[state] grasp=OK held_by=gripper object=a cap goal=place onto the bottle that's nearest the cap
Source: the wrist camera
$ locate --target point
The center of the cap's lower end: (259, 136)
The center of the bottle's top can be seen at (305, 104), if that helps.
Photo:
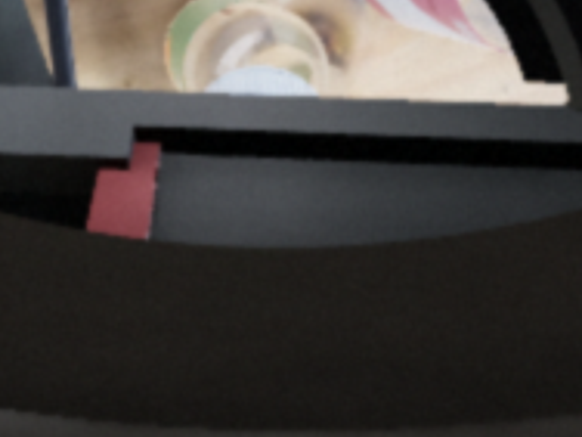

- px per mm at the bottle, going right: 3.6
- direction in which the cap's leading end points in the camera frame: [0.02, -0.21, 0.98]
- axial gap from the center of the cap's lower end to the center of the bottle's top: 30.0 mm
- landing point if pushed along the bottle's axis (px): (225, 105)
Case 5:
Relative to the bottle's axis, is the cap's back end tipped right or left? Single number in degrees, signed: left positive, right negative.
16
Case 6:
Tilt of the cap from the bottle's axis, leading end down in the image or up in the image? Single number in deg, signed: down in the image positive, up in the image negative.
-2
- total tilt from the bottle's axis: 16°
